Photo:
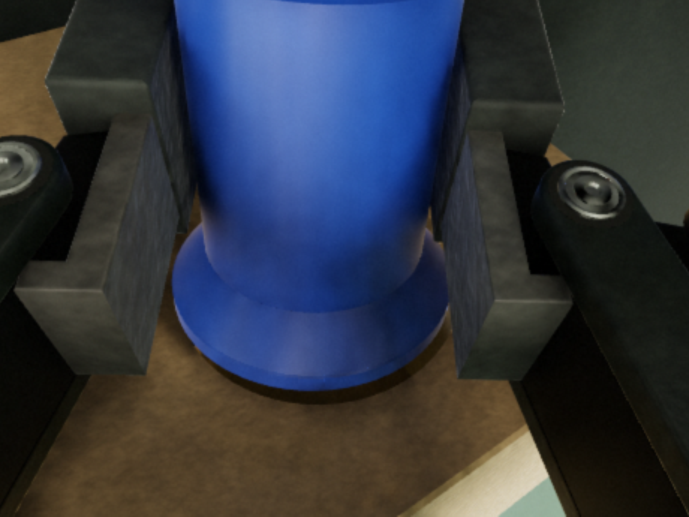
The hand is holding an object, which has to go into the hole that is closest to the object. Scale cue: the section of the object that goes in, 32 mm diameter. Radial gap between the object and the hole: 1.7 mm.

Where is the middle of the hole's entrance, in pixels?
[321, 273]
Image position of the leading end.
[314, 279]
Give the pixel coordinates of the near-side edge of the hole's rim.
[322, 404]
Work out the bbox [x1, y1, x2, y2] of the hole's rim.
[177, 176, 460, 404]
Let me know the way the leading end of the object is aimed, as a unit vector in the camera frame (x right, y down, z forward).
[-0.07, 0.77, 0.63]
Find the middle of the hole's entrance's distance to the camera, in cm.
7.9 cm
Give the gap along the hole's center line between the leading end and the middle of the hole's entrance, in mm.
3.2 mm
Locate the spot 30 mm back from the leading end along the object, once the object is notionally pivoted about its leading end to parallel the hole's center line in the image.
[311, 61]
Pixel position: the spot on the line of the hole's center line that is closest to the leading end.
[321, 257]
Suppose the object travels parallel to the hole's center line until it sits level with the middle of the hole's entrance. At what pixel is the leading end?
[314, 295]
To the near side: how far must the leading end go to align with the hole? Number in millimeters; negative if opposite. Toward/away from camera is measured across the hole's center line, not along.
-3.4
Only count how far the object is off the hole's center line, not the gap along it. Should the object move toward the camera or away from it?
away
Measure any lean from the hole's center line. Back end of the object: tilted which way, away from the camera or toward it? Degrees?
Away from the camera, 9.1°
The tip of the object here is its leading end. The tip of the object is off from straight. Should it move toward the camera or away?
away
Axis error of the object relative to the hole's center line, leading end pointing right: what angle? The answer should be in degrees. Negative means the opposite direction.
-1.4
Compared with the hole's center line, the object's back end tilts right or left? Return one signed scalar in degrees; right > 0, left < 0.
1.4
